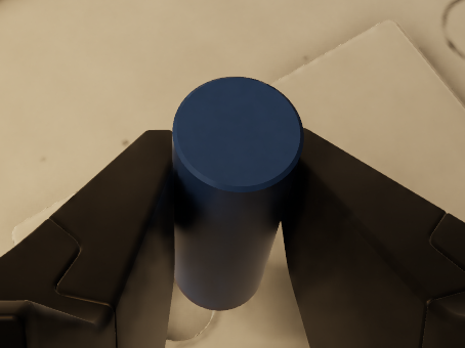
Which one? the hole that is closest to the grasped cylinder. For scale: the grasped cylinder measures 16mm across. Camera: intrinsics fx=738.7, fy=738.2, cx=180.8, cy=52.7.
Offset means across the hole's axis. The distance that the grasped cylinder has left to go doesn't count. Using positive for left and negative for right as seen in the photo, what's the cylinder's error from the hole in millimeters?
-6.9 mm

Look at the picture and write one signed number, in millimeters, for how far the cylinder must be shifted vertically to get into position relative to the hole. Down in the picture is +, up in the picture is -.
+1.6 mm

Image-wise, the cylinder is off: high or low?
High

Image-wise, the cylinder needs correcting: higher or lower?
Lower

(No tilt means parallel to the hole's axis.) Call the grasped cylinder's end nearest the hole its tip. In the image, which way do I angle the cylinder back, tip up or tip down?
Tip up

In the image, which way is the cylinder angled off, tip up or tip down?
Tip down

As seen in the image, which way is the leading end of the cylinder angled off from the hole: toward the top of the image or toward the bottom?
bottom
